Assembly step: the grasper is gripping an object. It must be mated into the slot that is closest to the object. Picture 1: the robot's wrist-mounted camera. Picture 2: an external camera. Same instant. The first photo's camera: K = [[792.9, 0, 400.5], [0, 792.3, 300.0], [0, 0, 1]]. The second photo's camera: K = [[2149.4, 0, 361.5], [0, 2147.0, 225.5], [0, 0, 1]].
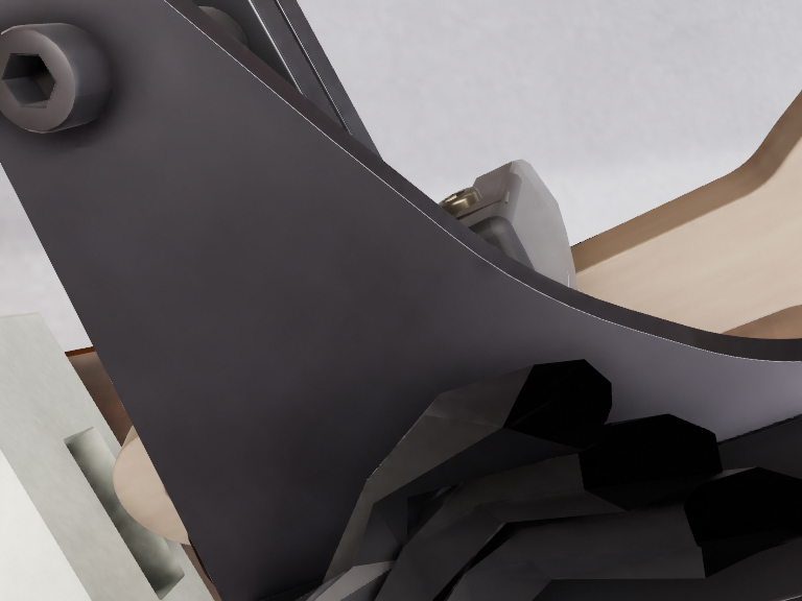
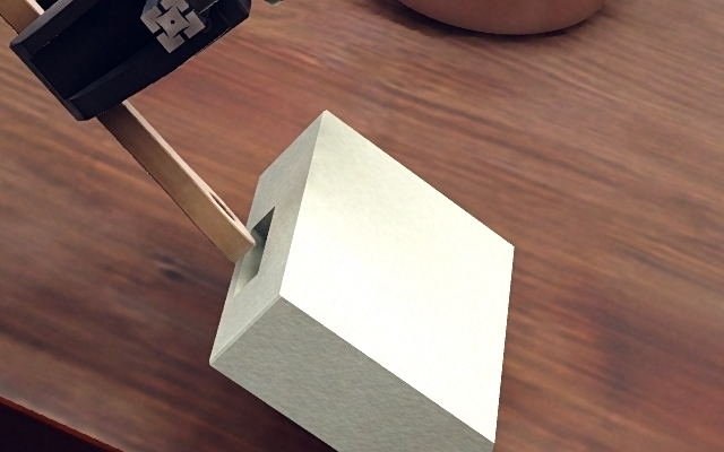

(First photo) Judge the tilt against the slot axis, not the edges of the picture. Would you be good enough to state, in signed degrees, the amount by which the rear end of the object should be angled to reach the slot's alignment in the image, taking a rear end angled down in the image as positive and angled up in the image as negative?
-7.3°

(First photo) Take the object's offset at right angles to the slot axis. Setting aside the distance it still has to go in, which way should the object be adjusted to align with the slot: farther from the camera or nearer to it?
Nearer

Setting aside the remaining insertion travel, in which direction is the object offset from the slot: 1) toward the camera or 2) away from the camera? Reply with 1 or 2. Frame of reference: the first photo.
2

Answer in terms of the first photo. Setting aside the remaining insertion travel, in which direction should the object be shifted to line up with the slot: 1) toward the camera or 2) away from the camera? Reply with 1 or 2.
1

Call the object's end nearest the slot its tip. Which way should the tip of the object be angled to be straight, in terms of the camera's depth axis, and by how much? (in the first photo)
Toward the camera, 9.3°

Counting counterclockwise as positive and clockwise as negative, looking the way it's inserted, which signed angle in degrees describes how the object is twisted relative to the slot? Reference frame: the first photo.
27.4°
